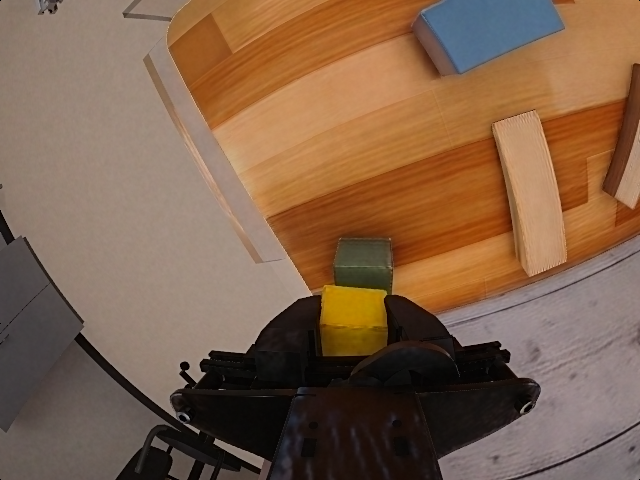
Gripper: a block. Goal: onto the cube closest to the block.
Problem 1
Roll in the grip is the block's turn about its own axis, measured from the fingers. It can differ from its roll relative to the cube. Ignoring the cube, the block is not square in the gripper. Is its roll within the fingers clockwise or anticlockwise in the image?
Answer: Clockwise

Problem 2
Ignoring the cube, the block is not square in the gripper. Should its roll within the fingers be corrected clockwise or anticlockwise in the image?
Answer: Anticlockwise

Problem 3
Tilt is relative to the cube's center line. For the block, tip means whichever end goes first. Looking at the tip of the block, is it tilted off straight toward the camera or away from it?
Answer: Away

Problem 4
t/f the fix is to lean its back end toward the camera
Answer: false

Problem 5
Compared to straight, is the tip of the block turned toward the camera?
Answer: No

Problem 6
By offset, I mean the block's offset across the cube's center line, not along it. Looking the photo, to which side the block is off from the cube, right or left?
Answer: Left

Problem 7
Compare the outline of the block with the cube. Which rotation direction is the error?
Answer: Clockwise

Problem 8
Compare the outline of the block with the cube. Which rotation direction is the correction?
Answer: Counterclockwise

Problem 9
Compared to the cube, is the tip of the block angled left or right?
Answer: Left.
